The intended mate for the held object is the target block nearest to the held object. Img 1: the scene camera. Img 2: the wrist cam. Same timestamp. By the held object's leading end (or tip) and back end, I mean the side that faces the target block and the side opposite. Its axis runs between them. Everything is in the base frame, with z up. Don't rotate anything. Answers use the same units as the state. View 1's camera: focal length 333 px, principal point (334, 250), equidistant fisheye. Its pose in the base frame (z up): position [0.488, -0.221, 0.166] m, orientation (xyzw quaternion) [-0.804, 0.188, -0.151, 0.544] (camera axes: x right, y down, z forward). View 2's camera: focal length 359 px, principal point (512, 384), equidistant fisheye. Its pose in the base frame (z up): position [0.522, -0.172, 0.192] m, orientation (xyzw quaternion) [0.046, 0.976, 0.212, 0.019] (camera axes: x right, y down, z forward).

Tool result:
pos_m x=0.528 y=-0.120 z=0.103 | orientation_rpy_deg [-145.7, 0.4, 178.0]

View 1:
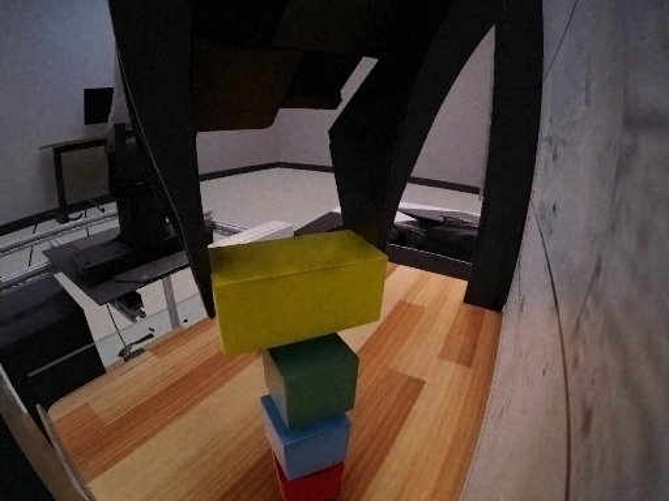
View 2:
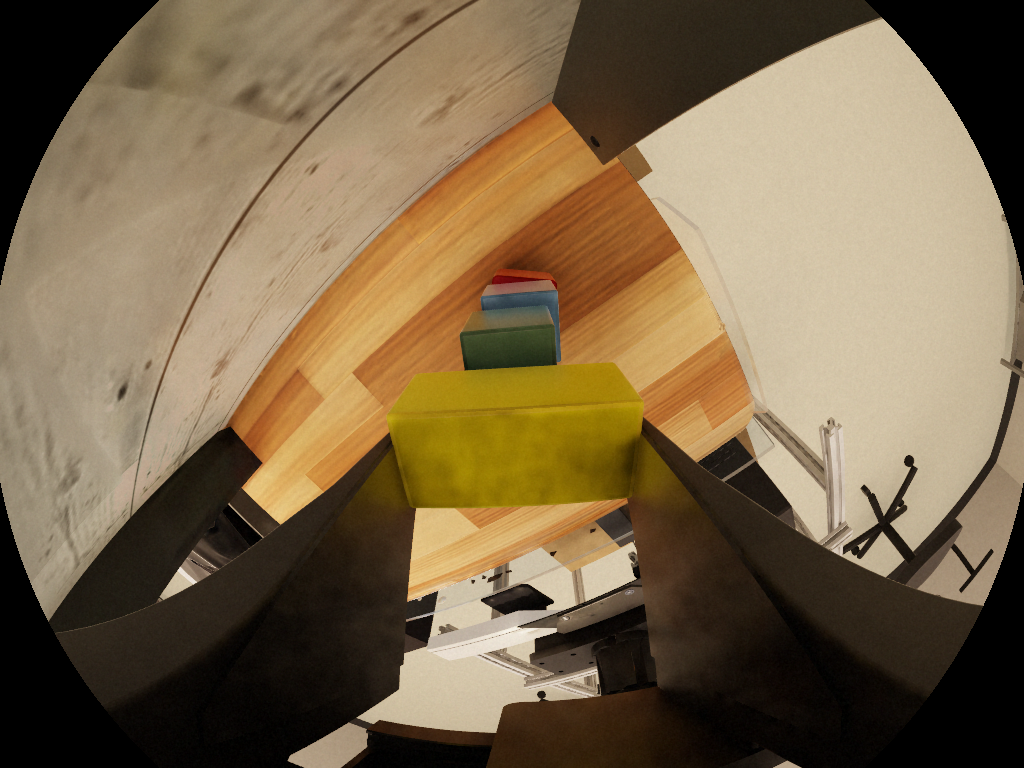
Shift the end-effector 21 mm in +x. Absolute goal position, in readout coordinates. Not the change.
x=0.549 y=-0.120 z=0.103
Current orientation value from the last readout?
[-145.7, 0.4, 178.0]
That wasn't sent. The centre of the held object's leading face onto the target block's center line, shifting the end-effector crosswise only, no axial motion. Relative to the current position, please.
x=0.001 y=-0.010 z=0.000
